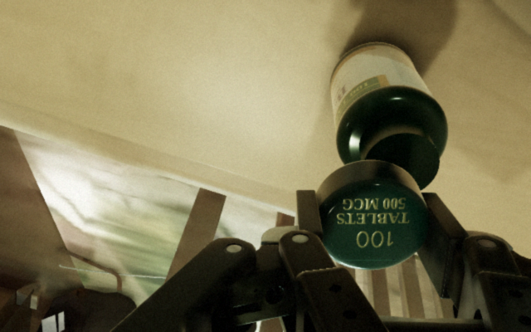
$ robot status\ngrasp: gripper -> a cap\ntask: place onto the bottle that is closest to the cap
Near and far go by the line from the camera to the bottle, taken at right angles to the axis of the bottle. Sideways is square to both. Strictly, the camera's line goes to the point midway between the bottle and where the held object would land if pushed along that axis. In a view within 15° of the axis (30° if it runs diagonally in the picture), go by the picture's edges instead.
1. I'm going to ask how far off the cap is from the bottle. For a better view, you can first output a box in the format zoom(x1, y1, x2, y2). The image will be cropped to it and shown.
zoom(190, 42, 480, 332)
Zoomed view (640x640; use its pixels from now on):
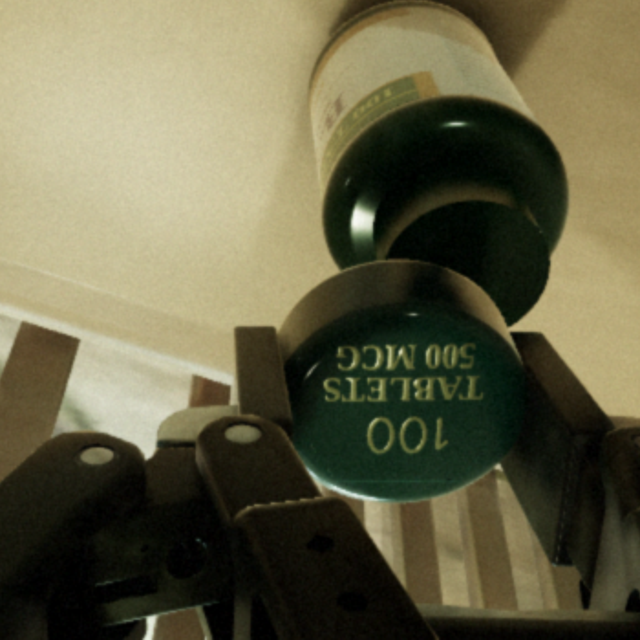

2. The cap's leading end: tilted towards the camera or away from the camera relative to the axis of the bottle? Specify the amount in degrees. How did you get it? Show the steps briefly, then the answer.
Leading end at (389, 357)
10 mm back along its center line: (396, 394)
If it were straight, that would be at (395, 393)
The difference has a component of 0.5 px away from the camera
At about 4.99 px/mm, that's 0.5 / 4.99 = 0.1 mm
Its back end leans asin(0.1 / 10) = 1° that way, so its leading end points towards the camera
Answer: towards, 1°
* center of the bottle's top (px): (465, 273)
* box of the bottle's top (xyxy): [382, 199, 550, 341]
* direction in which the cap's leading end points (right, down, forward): [0.08, -0.52, 0.85]
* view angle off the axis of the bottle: 32°
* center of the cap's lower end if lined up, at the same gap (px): (490, 347)
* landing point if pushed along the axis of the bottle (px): (374, 284)
